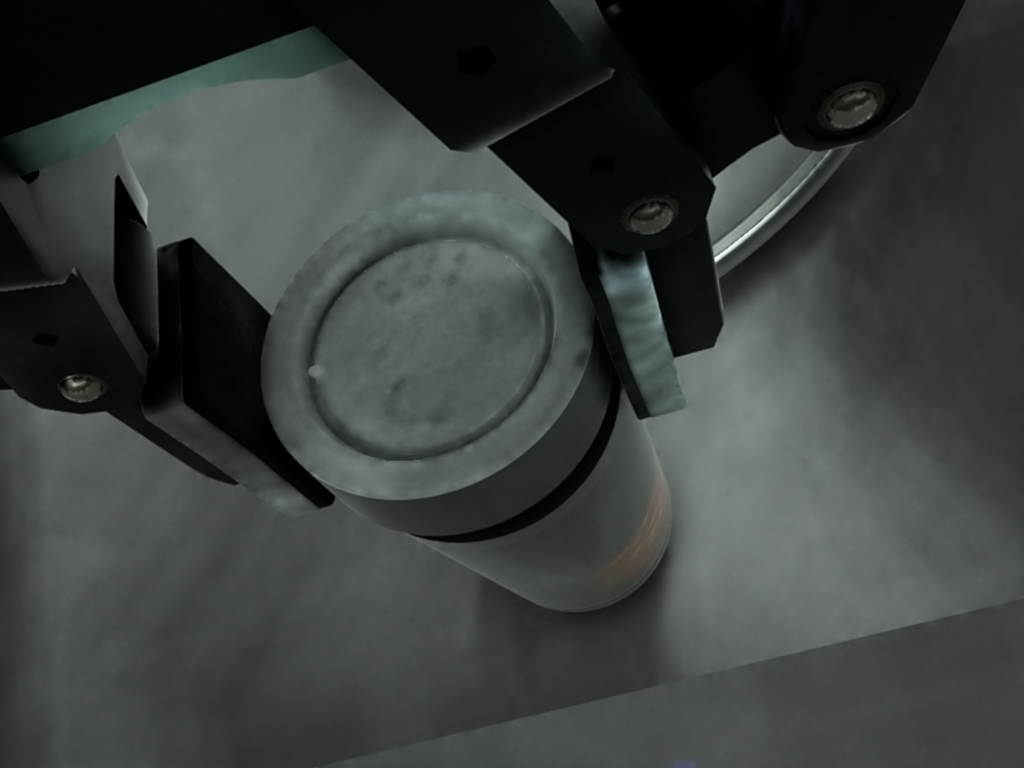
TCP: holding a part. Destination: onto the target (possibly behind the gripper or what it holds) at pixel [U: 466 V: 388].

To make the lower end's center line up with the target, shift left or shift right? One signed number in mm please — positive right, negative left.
0.3
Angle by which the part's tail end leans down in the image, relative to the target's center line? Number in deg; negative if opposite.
-9
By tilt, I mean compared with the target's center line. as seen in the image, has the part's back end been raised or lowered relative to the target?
it's been raised.
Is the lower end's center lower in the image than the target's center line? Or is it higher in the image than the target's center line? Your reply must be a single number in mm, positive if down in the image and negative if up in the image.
0.6
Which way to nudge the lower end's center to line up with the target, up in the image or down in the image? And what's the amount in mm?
Up, 0.6 mm
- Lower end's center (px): (453, 381)
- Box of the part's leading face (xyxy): [305, 247, 612, 534]
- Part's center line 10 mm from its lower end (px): (427, 343)
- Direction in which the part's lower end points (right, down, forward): [0.26, 0.45, 0.86]
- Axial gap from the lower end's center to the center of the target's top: 4.6 mm
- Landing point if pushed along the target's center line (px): (463, 392)
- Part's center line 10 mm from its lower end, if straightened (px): (429, 356)
